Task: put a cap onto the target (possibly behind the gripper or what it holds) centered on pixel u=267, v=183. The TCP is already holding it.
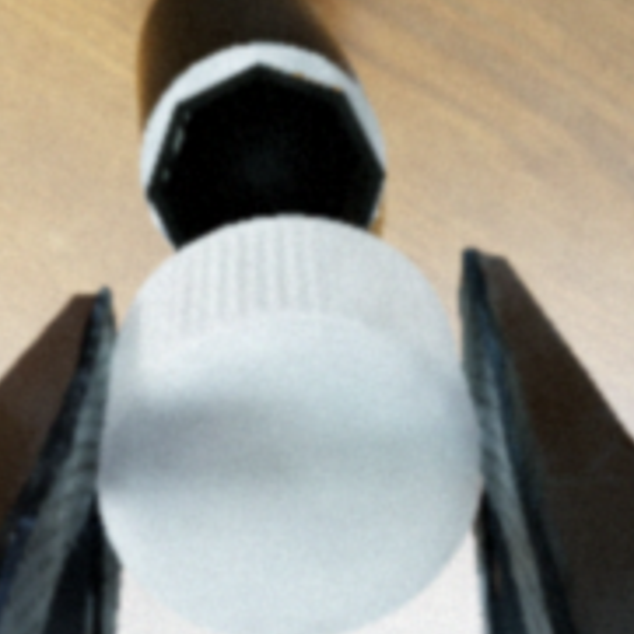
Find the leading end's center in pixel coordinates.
[285, 372]
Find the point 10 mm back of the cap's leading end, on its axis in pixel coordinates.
[290, 440]
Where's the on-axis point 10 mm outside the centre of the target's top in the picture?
[269, 197]
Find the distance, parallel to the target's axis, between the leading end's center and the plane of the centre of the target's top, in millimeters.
Hard to tell when looking along the axis: roughly 10 to 23 mm. A side view would help.
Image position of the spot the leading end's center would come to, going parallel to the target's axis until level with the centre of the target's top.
[279, 319]
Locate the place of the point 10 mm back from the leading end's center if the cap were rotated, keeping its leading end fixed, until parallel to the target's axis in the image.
[289, 410]
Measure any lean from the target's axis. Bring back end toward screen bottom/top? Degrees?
Toward screen top, 15°
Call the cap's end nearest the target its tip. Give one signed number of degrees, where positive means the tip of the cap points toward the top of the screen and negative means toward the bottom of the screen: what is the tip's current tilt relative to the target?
15
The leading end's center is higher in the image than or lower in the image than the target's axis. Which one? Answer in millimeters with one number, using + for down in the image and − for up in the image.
14
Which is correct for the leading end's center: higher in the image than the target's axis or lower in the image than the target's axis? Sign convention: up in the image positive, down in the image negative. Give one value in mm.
-14
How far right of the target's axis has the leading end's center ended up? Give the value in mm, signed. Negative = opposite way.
1
